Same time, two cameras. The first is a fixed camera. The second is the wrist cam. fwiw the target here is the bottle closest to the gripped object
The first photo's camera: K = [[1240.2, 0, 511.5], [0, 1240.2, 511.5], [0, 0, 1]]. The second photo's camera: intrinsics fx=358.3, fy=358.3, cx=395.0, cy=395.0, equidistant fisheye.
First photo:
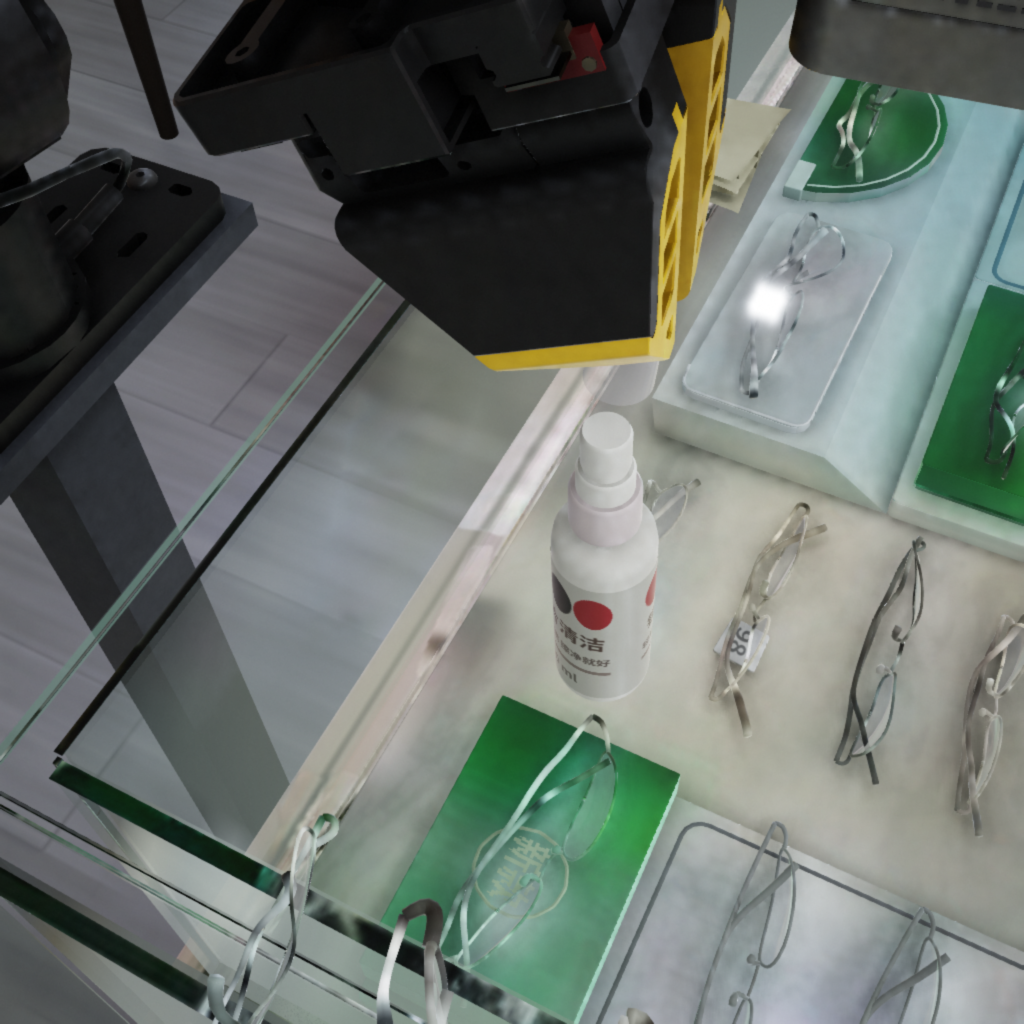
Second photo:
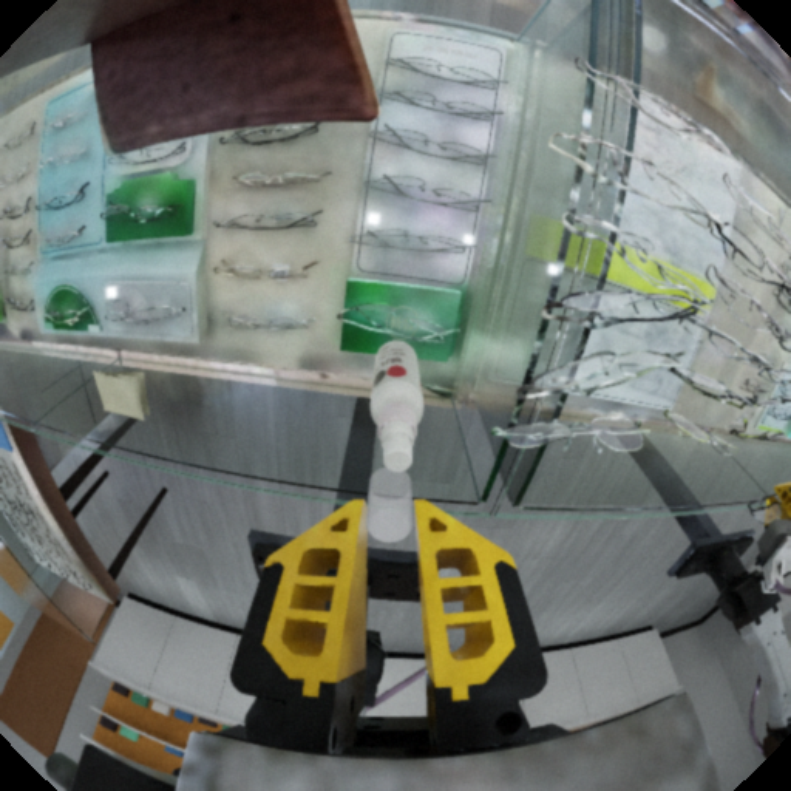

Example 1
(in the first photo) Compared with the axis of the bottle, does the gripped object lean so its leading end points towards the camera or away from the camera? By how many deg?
Away, 2°

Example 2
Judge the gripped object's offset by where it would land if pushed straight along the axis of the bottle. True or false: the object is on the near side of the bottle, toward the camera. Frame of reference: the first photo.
False

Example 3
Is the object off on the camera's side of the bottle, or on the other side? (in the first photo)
the other side

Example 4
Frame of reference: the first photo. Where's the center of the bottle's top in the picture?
(606, 429)

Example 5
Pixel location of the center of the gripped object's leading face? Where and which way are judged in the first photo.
(618, 377)

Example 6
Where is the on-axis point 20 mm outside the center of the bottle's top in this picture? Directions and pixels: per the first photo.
(608, 371)

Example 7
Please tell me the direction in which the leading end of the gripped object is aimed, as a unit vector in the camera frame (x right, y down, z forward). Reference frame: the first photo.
[-0.05, 0.56, 0.83]

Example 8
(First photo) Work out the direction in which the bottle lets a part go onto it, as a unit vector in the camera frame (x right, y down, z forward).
[0.04, 0.59, 0.80]

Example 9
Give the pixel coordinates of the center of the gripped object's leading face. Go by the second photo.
(390, 484)

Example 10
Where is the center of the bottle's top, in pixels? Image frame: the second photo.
(397, 462)

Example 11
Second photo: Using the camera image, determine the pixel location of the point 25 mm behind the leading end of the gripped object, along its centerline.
(389, 528)

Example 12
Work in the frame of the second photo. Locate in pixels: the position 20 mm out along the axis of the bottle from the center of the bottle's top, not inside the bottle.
(397, 494)

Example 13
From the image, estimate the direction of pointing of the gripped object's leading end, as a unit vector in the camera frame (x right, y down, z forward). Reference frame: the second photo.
[0.01, -0.38, 0.92]

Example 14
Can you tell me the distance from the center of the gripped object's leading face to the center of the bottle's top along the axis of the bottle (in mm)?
15.8 mm

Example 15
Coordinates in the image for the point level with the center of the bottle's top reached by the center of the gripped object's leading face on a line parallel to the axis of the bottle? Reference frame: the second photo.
(391, 458)

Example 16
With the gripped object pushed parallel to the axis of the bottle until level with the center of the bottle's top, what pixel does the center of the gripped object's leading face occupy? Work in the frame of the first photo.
(616, 423)

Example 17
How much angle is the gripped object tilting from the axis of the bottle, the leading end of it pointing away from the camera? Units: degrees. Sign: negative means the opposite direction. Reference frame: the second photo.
6
